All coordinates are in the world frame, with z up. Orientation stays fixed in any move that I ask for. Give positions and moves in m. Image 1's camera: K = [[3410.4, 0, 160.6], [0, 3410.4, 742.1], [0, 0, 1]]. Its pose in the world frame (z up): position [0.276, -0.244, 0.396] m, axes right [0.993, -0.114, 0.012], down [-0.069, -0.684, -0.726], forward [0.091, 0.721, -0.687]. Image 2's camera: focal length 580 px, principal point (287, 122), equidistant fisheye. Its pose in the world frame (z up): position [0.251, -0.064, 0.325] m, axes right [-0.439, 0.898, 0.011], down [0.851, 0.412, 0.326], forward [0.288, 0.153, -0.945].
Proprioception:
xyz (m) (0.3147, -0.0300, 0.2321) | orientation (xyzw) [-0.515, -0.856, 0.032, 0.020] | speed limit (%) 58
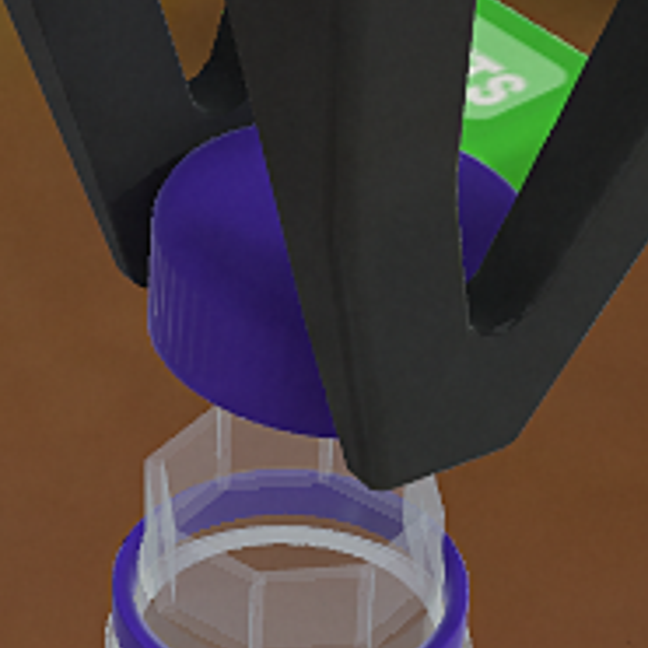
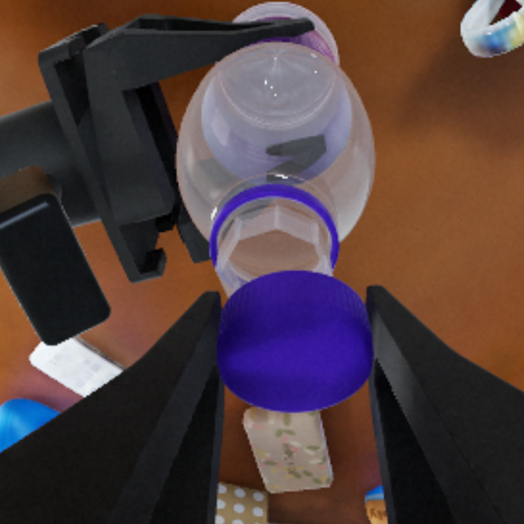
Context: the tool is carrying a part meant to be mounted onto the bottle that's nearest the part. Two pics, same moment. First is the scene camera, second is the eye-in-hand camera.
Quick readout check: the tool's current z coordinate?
0.2321
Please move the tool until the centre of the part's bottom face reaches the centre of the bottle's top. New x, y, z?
(0.3111, -0.0362, 0.2219)
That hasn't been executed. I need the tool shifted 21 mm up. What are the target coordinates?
(0.3147, -0.0300, 0.2531)
